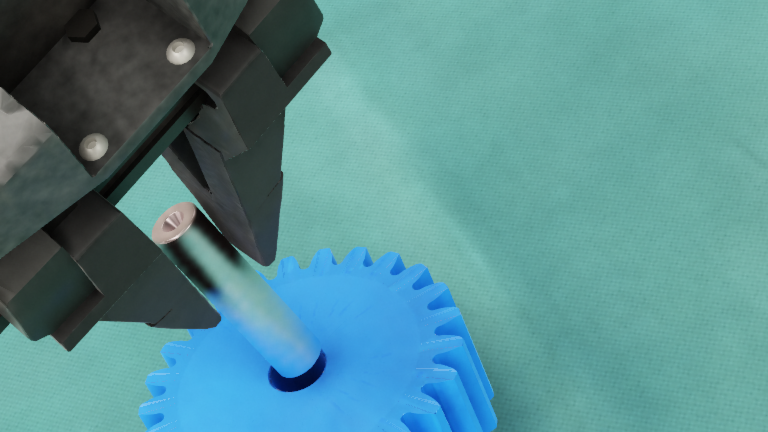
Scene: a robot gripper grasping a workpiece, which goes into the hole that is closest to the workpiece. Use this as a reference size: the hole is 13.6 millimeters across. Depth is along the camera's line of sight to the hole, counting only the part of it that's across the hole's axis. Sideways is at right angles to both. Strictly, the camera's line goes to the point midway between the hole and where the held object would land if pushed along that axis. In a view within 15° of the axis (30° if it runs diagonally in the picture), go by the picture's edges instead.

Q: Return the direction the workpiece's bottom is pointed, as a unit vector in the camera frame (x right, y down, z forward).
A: [0.52, 0.63, 0.57]

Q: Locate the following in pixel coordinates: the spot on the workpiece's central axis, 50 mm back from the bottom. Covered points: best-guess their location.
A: (172, 221)

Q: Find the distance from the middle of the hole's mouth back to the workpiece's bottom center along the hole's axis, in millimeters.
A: 5 mm

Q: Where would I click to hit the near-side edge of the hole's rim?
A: (306, 385)

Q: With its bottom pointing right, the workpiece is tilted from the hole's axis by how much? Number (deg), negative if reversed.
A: 13

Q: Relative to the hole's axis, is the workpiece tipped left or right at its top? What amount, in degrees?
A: left, 13°

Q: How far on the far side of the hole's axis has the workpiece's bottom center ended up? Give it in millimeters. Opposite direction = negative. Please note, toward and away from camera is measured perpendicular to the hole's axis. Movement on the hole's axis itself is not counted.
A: -3

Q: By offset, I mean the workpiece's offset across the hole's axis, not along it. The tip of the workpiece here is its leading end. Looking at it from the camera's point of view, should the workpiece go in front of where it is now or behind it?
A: behind

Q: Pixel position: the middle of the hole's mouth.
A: (297, 368)

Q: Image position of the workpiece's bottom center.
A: (300, 357)

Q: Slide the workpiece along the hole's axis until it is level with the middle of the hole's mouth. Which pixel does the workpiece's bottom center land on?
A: (307, 371)

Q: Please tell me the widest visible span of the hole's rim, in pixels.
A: 58 px

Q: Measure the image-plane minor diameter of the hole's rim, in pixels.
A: 39 px

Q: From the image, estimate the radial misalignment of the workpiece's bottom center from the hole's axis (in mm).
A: 3 mm
